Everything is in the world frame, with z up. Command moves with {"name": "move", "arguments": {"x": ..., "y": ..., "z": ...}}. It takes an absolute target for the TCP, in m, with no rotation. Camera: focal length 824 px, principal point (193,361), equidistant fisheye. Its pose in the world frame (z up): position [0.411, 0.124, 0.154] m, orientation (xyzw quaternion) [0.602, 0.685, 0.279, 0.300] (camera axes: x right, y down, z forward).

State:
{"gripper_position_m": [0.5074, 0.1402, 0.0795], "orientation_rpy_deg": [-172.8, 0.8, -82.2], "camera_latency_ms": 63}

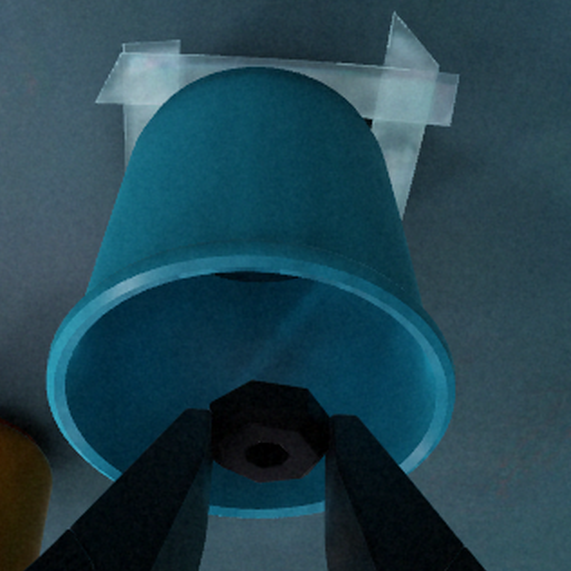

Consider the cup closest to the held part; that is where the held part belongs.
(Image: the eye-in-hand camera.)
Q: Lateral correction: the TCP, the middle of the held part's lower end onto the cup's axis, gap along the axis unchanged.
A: {"name": "move", "arguments": {"x": 0.5177, "y": 0.1384, "z": 0.0795}}
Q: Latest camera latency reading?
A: 63 ms
